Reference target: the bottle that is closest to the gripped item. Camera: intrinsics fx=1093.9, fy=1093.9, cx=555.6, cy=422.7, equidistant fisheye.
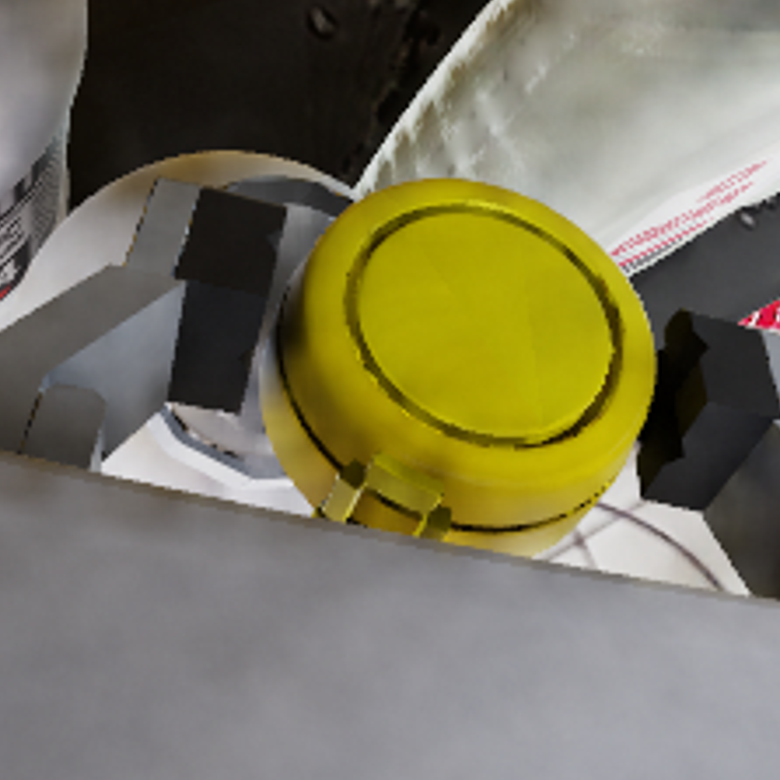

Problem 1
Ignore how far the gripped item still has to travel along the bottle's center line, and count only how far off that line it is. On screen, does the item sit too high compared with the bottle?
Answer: No
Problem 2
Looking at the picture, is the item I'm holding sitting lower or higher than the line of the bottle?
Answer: lower
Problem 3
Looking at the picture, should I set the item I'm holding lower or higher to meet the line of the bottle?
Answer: higher
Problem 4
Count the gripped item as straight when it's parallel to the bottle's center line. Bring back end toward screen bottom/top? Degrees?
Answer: Toward screen bottom, 20°
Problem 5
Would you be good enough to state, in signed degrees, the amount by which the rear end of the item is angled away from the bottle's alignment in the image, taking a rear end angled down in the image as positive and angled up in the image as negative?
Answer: -20°
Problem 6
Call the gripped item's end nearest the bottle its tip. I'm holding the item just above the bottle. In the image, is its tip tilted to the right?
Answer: Yes
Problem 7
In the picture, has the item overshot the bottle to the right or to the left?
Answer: It has overshot to the right.
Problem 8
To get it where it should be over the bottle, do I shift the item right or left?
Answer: left
